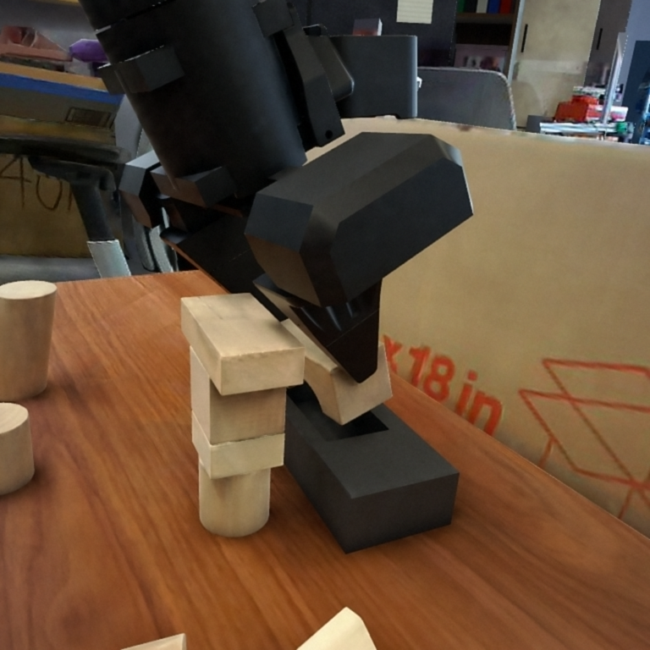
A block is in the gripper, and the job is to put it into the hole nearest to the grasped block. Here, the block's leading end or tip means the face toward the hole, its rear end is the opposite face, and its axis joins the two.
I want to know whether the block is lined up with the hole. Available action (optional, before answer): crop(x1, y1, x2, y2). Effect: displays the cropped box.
crop(230, 290, 430, 490)
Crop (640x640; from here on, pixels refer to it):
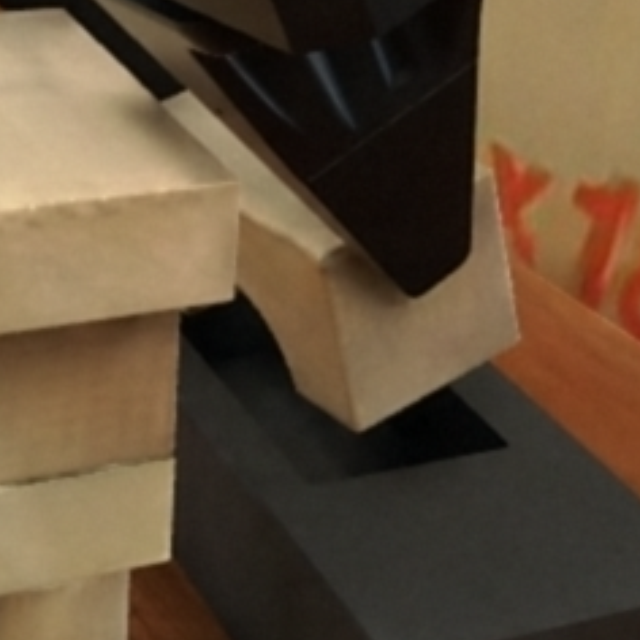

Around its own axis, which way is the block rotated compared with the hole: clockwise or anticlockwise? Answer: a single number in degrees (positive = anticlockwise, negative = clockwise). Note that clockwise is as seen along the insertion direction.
9

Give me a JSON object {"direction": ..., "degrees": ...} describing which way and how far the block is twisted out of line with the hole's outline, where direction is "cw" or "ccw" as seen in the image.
{"direction": "ccw", "degrees": 9}

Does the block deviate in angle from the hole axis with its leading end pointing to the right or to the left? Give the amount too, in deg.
Right, 14 degrees

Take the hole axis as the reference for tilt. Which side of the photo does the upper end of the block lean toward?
The left.

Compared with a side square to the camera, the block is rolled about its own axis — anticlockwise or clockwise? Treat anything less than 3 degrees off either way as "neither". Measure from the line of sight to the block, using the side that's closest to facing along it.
Anticlockwise

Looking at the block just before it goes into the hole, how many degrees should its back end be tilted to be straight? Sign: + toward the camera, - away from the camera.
-6°

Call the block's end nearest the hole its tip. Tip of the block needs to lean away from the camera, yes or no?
No
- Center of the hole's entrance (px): (315, 361)
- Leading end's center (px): (320, 312)
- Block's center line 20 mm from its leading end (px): (296, 198)
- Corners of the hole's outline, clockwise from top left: (143, 287), (320, 262), (512, 446), (309, 486)
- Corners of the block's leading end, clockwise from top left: (140, 284), (290, 211), (523, 343), (357, 436)
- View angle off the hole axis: 62 degrees
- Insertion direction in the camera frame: [-0.07, 0.93, 0.35]
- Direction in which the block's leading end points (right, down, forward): [0.18, 0.89, 0.43]
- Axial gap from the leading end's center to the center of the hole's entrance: 8 mm
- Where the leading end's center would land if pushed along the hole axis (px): (316, 361)
